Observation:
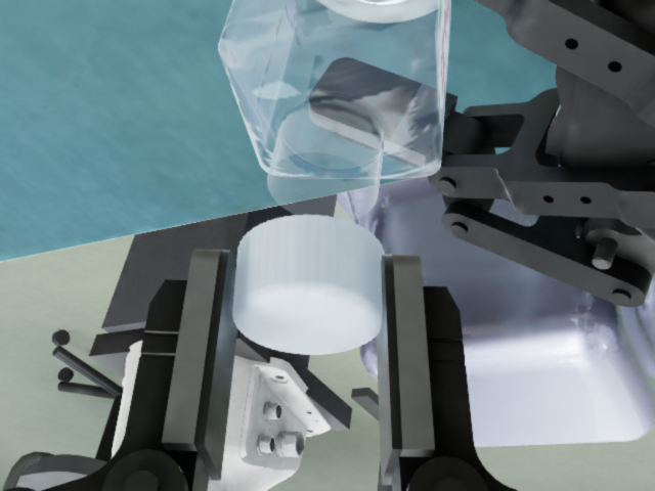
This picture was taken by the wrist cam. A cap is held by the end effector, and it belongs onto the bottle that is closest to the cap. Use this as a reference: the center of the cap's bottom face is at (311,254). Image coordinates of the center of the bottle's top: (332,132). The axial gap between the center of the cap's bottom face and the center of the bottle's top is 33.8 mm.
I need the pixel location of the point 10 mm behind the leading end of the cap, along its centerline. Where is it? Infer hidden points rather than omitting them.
(309,299)
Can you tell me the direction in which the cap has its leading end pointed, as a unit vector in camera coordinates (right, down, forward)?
[0.02, -0.85, 0.53]
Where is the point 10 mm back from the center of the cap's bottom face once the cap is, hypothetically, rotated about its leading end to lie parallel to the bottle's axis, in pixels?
(303,297)
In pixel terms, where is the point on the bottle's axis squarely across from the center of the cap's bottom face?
(309,255)
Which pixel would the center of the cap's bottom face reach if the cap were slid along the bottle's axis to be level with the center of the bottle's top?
(334,131)
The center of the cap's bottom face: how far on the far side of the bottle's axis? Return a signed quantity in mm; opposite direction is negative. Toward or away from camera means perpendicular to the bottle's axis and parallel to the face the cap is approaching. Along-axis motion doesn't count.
0
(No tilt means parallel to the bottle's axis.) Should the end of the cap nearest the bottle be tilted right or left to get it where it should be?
right
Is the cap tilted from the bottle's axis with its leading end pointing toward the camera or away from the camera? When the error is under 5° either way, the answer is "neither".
neither
